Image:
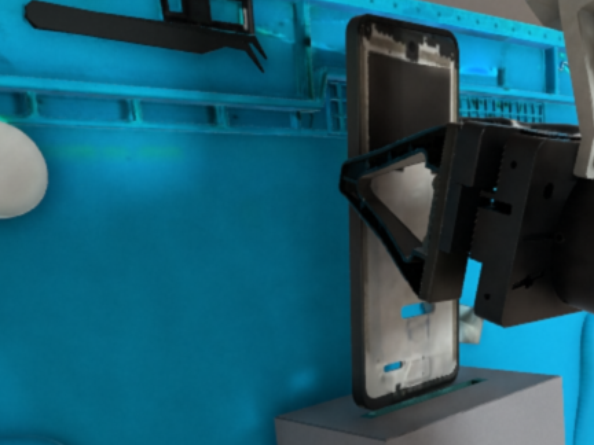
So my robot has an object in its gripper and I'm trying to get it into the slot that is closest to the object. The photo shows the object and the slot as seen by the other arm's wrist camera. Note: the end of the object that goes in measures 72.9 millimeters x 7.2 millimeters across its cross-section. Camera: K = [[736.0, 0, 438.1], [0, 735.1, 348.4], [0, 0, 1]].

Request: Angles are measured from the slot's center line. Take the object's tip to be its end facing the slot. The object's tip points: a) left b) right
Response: a

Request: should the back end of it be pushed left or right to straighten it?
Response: left

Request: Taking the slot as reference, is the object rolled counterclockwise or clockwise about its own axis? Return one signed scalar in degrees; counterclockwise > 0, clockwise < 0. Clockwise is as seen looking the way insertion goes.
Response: 5.5

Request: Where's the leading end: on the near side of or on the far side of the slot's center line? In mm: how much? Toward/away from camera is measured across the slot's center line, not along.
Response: Can't tell exactly from this view: probably between 6 mm to the near side and 7 mm to the far side. A closer look or another angle would help.
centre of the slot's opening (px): (428, 396)
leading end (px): (409, 396)
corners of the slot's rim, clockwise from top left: (366, 413), (471, 379), (482, 381), (378, 415)
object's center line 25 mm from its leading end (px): (408, 345)
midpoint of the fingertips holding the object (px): (404, 179)
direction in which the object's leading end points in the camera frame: [0.01, 0.98, 0.19]
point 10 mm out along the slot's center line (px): (427, 376)
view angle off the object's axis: 75.5 degrees
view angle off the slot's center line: 76.5 degrees
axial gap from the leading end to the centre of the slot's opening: 2 mm
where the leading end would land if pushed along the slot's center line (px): (410, 399)
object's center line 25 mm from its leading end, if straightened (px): (405, 345)
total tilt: 3.7 degrees
